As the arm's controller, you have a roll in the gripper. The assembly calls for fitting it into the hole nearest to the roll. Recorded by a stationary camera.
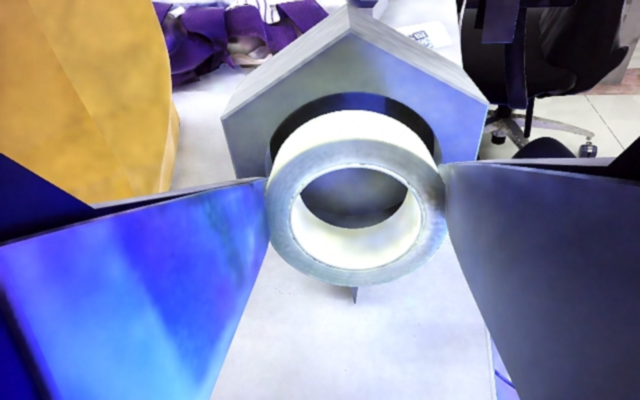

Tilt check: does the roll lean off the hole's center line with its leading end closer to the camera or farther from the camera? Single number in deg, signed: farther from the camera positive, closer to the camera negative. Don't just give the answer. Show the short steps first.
Leading end at (352, 185)
10 mm back along its center line: (354, 206)
If it were straight, that would be at (354, 208)
The difference has a component of 2.5 px closer to the camera
At about 2.91 px/mm, that's 2.5 / 2.91 = 0.9 mm
Its back end leans asin(0.9 / 10) = 5° that way, so its leading end points farther from the camera
=> 5
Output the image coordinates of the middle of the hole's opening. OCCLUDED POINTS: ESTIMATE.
(352, 175)
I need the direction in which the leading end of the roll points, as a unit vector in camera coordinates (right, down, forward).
[0.04, -0.56, 0.83]
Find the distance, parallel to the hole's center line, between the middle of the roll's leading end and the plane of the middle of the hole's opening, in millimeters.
4.2 mm
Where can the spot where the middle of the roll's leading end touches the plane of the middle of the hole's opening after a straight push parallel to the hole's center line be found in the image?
(352, 177)
